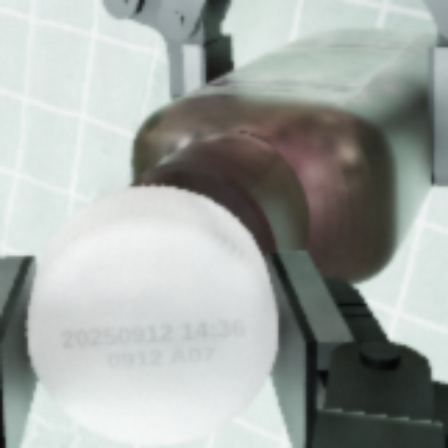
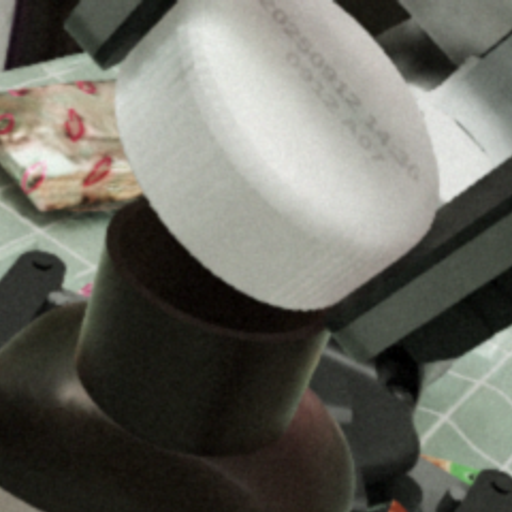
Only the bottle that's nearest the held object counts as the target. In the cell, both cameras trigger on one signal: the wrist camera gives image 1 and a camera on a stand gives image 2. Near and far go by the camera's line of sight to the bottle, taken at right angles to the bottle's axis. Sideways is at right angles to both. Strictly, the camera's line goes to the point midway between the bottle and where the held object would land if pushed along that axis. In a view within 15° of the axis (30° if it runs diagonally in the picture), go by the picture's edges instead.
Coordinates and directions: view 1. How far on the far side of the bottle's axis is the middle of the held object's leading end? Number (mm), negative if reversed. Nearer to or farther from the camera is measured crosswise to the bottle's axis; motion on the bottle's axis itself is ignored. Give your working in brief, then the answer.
View 1: leading end at (151, 294), bottle at (191, 248)
View 2: leading end at (247, 169), bottle at (227, 262)
Let g be the gap along the axis, d the offset away from view 1's camera, and s the offset downward in view 1
s ≈ 1.4 mm
In view 1 it looks 10.6 mm out along the axis: 0.54 g + 0.84 d - 0.01 s = 10.6
In view 2 it looks 12.1 mm out along the axis: 0.85 g - 0.28 d - 0.45 s = 12.1
Solving: g = 15.8 mm, d = 2.5 mm
Answer: 2.5

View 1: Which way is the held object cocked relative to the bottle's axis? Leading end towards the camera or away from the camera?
away
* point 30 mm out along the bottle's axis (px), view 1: (116, 314)
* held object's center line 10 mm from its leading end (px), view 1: (152, 323)
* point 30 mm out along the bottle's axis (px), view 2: (293, 66)
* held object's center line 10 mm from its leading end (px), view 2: (298, 125)
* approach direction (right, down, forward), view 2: [-0.29, 0.74, 0.61]
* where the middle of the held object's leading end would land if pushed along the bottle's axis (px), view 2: (214, 267)
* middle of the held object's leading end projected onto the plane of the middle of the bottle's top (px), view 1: (188, 260)

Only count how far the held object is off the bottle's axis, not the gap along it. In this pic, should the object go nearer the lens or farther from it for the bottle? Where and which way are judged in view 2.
Farther

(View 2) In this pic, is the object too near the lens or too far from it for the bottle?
Too near
